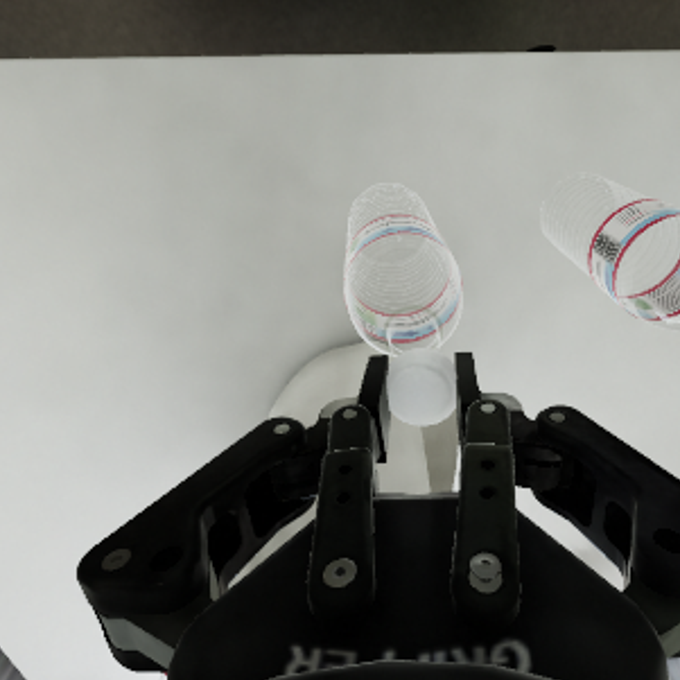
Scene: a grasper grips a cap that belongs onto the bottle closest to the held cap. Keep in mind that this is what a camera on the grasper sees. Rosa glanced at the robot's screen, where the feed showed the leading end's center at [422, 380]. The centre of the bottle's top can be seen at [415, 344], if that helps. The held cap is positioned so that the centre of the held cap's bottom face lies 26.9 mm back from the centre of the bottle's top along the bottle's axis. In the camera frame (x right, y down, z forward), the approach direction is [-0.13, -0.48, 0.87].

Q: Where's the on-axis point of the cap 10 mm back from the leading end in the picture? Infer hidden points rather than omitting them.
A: [421, 394]
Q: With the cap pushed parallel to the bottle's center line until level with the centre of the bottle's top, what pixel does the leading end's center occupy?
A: [414, 344]
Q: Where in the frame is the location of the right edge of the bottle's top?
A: [440, 339]
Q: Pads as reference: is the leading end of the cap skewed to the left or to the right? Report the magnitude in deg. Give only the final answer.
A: 0°
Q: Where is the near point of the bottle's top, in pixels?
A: [410, 322]
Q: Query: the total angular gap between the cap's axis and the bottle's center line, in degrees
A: 8°
